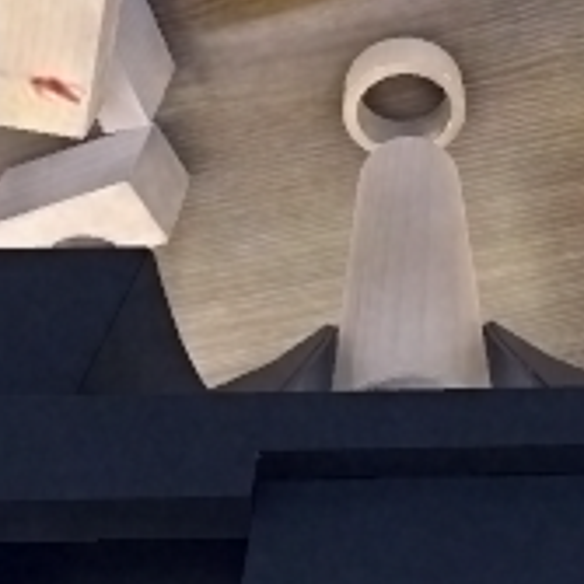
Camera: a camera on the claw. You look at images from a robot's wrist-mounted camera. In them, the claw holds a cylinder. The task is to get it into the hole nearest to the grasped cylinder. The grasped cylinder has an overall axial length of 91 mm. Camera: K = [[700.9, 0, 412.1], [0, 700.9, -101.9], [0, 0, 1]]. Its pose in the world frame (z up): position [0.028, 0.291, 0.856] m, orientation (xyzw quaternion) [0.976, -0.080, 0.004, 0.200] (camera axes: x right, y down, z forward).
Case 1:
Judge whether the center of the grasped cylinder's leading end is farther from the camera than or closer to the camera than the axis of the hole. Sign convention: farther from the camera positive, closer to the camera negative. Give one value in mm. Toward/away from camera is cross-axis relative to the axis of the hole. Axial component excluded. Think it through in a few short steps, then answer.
Leading end at [409, 185], hole at [404, 113]
Gap along the axis ≈ 32.1 mm
Pushed straight in, it lands at [406, 113]
Its miss has a component of 0.1 px farther from the camera
Scale that way ≈ 2.34 px/mm
Offset = 0.1 / 2.34 = 0.0 mm
So: 0.0

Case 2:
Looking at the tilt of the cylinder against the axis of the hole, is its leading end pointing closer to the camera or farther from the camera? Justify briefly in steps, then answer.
Leading end at [409, 185]
50 mm back along its center line: [410, 295]
If it were straight, that would be at [416, 348]
The difference has a component of 44.2 px closer to the camera
At about 2.95 px/mm, that's 44.2 / 2.95 = 15.0 mm
Its tail end leans asin(15.0 / 50) = 17° that way, so its leading end points farther from the camera
So: farther

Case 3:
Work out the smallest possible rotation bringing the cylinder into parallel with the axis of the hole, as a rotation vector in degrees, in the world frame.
[17, -1, 0]

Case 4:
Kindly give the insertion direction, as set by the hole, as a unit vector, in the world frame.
[0.00, 0.00, -1.00]

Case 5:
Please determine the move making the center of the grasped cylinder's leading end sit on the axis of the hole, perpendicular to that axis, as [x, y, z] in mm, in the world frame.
[-0.5, 0.1, 0.0]

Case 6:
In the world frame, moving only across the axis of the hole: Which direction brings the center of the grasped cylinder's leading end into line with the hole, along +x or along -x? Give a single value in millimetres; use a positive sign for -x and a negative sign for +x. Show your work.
Move right ≈ -0.5 mm, along [0.99, -0.12, 0.00]
Move farther from the camera ≈ 0.0 mm, along [-0.12, -0.99, 0.00]
x: -0.5 × 0.99 + 0.0 × -0.12 = -0.5 mm
So: 0.5

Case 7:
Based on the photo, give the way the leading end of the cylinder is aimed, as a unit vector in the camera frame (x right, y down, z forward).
[-0.01, -0.10, 1.00]

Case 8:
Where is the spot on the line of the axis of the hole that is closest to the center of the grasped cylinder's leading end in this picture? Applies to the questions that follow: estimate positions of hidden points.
[407, 185]
